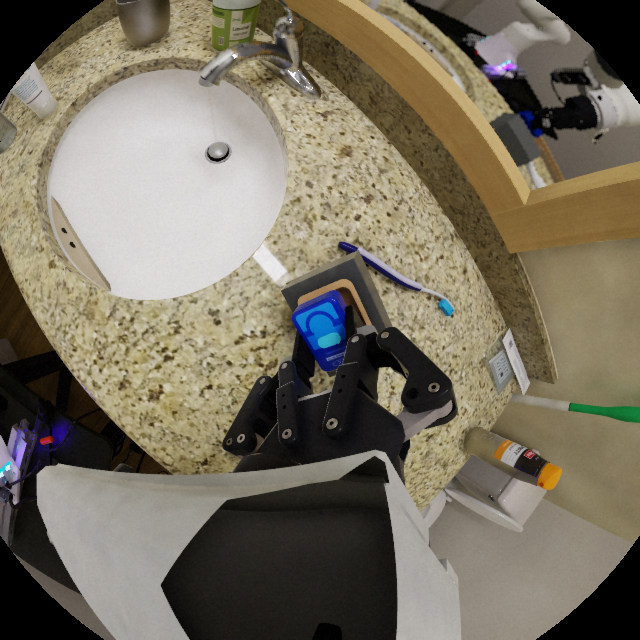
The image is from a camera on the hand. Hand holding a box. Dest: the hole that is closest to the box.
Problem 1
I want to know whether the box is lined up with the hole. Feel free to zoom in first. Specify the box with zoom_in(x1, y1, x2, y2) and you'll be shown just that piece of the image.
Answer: zoom_in(230, 230, 400, 400)
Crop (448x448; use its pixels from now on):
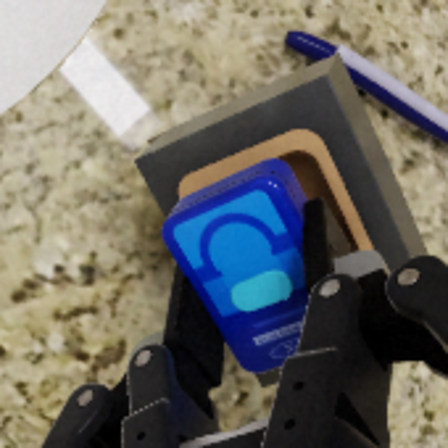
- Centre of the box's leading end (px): (269, 255)
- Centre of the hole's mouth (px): (289, 251)
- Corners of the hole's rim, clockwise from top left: (189, 193), (309, 143), (386, 307), (271, 342)
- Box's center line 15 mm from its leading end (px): (261, 279)
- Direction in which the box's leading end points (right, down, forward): [0.19, -0.43, 0.88]
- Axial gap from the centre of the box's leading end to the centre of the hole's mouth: 17 mm
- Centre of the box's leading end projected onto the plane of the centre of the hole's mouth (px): (279, 232)
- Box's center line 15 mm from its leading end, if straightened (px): (258, 279)

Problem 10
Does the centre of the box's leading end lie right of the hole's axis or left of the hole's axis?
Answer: Left

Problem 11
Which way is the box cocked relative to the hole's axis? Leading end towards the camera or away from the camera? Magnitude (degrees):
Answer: Away, 2°

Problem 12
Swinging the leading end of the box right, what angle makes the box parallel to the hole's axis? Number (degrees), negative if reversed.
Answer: 3

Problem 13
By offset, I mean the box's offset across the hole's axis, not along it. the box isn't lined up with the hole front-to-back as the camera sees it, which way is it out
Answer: forward, toward the camera

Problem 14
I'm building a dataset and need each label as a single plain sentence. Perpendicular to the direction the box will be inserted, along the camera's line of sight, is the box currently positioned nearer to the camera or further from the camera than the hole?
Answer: It is positioned nearer to the camera.
